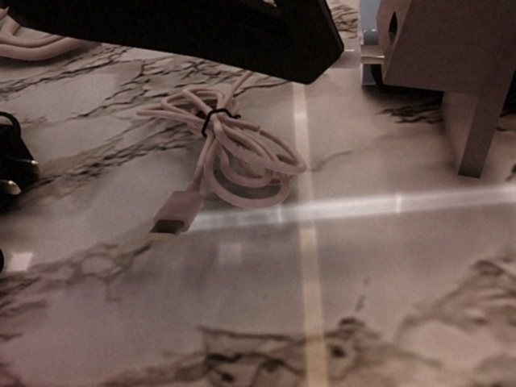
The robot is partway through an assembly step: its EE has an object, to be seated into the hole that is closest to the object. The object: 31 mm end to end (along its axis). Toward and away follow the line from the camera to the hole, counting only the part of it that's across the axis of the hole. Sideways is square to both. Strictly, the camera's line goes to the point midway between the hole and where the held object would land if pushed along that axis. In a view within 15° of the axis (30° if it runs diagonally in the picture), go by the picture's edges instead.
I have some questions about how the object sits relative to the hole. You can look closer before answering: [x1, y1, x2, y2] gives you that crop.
[300, 0, 450, 150]
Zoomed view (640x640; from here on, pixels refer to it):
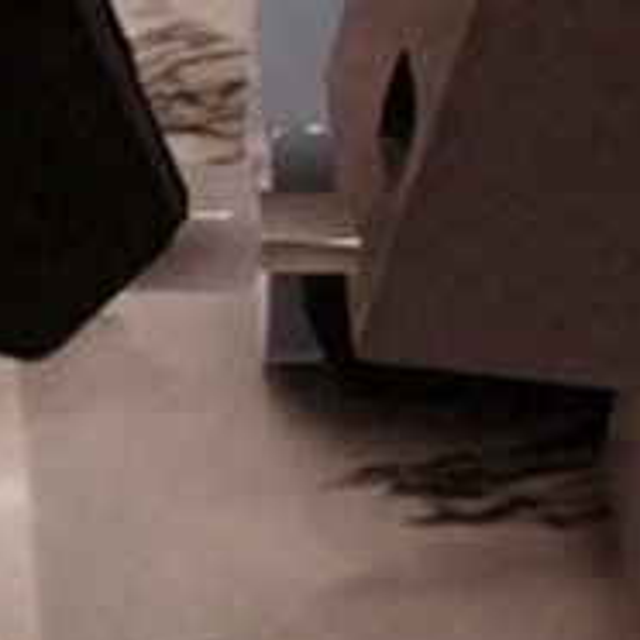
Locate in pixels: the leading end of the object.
[354, 231]
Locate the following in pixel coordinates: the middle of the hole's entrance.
[397, 121]
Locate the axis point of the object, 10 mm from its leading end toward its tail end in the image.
[213, 229]
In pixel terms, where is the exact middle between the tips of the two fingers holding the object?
[75, 198]
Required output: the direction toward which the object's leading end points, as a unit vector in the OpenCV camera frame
[1.00, 0.04, -0.07]
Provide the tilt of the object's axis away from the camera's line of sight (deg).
79°
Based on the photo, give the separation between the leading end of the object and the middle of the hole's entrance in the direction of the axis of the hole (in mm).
1.4 mm
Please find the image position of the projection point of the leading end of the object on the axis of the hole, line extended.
[376, 119]
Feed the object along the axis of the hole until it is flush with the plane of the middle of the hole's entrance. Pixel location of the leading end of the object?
[373, 234]
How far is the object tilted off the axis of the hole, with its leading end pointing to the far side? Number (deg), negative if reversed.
-1
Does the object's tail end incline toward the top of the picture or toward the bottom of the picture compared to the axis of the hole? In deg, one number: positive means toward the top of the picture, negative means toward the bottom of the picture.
-5
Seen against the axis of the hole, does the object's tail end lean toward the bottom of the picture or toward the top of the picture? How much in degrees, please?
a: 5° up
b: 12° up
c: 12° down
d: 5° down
d
